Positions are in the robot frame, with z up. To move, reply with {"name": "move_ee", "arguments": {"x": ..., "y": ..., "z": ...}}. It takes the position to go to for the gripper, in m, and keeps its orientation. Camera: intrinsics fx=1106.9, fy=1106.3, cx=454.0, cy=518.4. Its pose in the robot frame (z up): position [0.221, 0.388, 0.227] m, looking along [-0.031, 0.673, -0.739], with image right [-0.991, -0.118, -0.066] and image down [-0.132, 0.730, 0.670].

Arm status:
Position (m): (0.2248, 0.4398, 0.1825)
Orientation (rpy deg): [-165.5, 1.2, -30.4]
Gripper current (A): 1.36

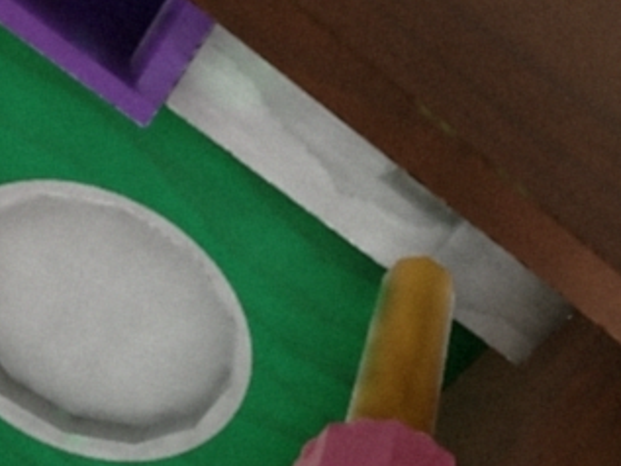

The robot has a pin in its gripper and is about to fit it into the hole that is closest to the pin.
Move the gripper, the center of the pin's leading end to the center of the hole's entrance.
{"name": "move_ee", "arguments": {"x": 0.2242, "y": 0.4363, "z": 0.1698}}
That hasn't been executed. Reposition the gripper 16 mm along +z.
{"name": "move_ee", "arguments": {"x": 0.2248, "y": 0.4398, "z": 0.1985}}
